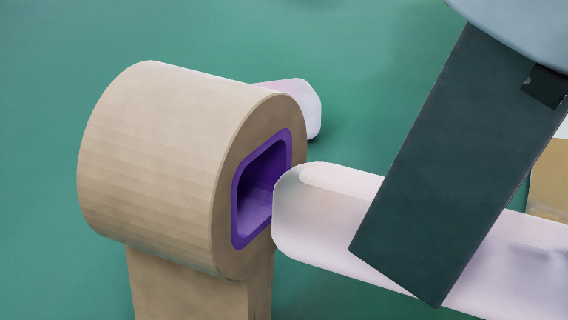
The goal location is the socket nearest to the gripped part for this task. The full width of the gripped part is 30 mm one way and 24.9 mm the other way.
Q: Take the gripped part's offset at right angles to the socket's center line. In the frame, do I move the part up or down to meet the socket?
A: up
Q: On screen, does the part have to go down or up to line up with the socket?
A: Up
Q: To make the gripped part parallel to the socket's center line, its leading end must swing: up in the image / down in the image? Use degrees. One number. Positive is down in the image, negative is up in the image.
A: -1
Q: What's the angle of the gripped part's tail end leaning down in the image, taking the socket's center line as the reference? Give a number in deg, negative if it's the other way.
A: -1
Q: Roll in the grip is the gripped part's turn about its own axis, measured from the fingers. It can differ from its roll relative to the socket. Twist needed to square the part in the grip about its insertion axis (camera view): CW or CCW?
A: CCW
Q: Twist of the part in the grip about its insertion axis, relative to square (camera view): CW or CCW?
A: CW
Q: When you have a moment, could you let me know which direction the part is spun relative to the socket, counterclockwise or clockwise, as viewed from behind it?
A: Clockwise
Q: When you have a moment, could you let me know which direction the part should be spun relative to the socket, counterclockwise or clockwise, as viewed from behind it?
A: Counterclockwise
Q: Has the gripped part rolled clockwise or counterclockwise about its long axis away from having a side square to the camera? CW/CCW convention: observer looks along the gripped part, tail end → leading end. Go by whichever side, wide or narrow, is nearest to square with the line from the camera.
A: counterclockwise
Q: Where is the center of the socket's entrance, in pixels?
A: (262, 188)
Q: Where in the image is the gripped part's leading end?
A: (279, 200)
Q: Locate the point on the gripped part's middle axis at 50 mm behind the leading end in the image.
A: (429, 243)
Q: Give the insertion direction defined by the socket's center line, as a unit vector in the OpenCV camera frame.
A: [-0.87, -0.25, 0.42]
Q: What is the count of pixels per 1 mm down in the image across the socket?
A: 3.2
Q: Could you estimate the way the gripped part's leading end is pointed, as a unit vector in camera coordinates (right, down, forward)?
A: [-0.88, -0.24, 0.41]
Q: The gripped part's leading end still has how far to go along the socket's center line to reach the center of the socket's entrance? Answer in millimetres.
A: 6.0 mm
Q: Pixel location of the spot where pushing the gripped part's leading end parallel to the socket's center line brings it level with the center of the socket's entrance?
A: (262, 195)
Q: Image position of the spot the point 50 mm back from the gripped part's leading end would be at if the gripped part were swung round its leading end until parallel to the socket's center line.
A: (428, 245)
